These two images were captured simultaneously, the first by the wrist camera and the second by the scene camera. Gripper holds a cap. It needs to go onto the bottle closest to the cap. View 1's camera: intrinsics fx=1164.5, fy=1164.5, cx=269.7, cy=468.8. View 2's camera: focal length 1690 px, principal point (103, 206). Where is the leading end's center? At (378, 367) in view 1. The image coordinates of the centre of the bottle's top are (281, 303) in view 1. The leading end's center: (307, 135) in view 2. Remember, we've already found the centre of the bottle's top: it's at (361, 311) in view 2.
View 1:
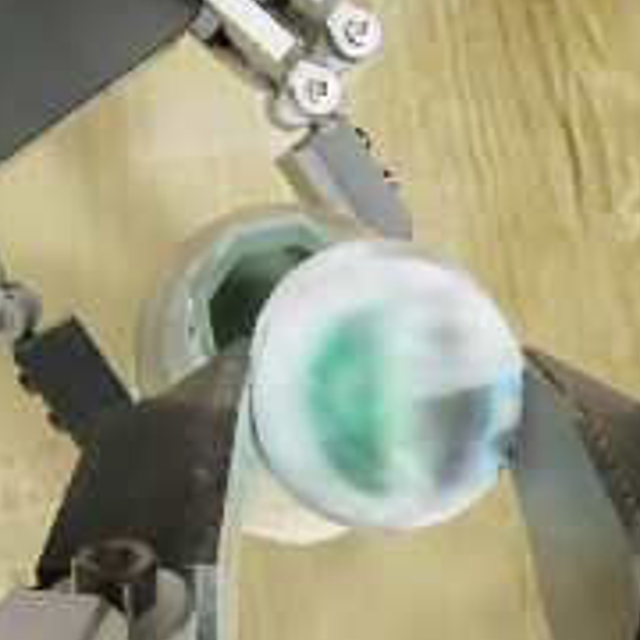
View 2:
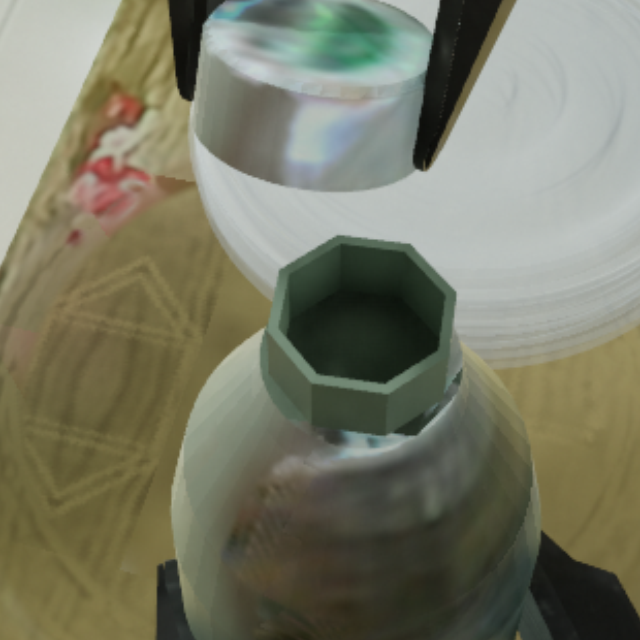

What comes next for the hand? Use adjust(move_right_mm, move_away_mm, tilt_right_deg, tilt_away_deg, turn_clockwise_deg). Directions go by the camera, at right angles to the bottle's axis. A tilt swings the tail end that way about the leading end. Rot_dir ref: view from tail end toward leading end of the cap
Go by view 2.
adjust(7.2, -14.5, -8, -23, 0)

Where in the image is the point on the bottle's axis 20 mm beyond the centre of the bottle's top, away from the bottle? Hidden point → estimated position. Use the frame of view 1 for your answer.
(279, 269)

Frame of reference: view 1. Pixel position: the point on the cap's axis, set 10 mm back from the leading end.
(383, 392)

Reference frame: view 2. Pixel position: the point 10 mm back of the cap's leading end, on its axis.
(318, 65)

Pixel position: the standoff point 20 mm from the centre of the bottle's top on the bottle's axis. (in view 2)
(365, 220)

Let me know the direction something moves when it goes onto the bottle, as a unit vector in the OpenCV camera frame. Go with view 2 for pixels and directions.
[0.10, 0.60, 0.79]

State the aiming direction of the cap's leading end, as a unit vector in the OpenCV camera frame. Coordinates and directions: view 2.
[-0.08, 0.85, 0.51]

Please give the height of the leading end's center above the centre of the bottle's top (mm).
18.5

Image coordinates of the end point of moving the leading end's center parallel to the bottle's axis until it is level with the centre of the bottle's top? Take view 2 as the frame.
(308, 221)

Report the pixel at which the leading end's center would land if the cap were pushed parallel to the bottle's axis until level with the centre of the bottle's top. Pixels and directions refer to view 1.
(368, 388)
